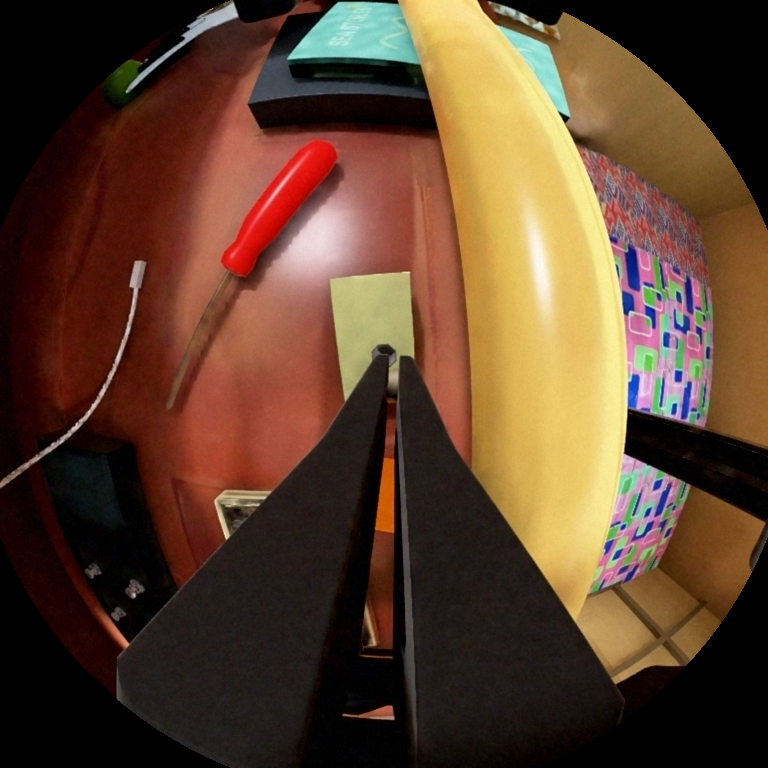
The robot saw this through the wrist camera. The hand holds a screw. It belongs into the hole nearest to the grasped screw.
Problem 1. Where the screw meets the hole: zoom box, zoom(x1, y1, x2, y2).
zoom(300, 310, 450, 460)
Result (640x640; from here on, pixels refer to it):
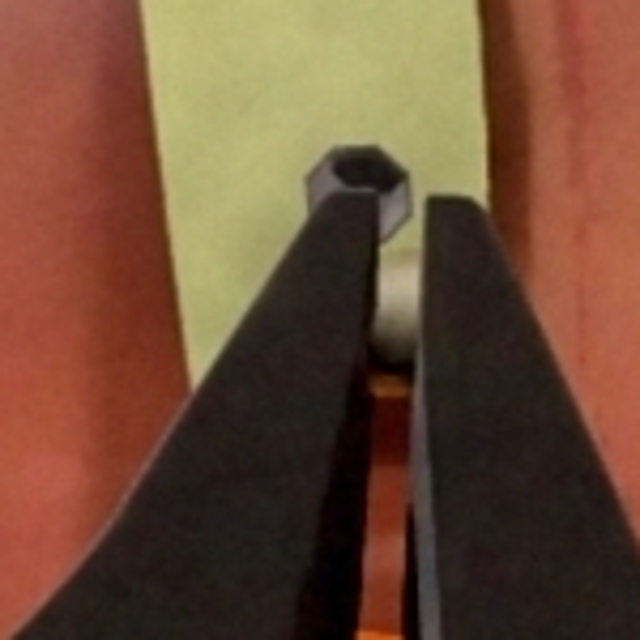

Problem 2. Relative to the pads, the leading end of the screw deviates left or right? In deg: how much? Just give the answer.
Right, 0.3 deg

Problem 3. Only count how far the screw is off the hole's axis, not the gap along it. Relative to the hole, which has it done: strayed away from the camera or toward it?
away

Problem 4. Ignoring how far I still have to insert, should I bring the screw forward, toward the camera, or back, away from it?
I should bring it forward.

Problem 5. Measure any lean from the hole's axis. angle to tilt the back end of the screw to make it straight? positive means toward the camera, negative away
-17.1°
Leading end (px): (404, 292)
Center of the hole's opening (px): (358, 196)
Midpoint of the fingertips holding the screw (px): (400, 261)
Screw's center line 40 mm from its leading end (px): (392, 358)
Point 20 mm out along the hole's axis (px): (337, 267)
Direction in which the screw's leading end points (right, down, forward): [0.05, -0.11, 0.99]
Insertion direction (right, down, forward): [0.09, -0.39, 0.92]
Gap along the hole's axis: 19 mm
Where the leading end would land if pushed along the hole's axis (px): (414, 221)
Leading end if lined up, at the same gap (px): (338, 263)
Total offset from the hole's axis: 6 mm
